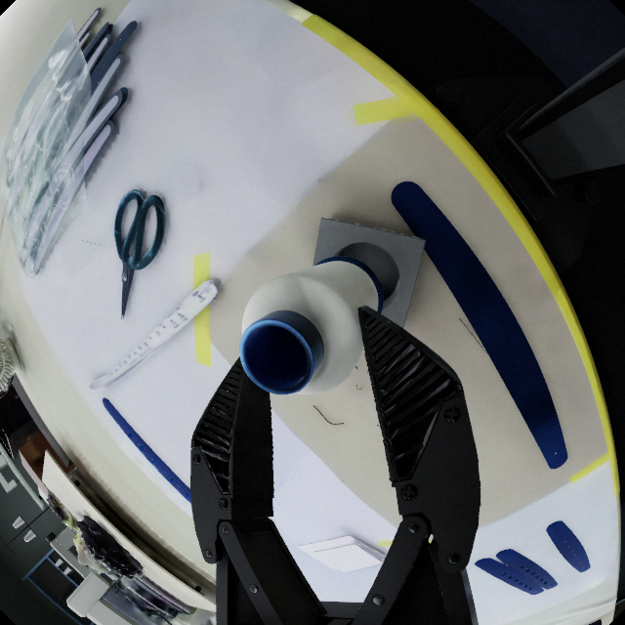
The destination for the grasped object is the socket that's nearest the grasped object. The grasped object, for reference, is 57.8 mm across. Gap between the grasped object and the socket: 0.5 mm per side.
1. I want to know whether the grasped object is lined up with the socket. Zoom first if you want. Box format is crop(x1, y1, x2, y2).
crop(220, 190, 450, 420)
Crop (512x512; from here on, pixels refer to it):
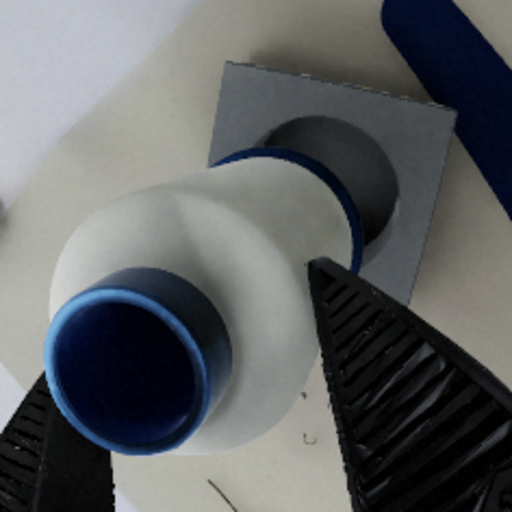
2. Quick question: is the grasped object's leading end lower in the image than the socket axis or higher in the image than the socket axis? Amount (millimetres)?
7 mm lower
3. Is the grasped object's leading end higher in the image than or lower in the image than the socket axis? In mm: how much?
7 mm lower
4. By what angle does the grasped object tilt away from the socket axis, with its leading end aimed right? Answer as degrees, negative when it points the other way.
+2
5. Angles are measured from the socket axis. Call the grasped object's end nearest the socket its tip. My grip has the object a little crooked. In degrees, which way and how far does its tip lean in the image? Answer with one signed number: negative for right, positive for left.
-2°
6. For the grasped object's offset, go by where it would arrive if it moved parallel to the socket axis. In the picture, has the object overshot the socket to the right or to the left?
It has overshot to the left.
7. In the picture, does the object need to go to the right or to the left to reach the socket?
It needs to go to the right.
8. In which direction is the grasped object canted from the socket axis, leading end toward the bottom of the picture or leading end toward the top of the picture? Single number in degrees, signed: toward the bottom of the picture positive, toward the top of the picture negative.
+3
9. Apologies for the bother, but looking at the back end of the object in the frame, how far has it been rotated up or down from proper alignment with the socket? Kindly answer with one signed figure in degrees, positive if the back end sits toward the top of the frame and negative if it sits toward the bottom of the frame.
+3°
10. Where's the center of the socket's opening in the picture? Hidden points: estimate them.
[316, 199]
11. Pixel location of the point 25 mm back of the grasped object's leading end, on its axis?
[251, 257]
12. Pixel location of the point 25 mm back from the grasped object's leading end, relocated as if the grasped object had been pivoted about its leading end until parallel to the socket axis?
[255, 262]
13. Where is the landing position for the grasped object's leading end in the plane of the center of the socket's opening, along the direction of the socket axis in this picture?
[286, 217]
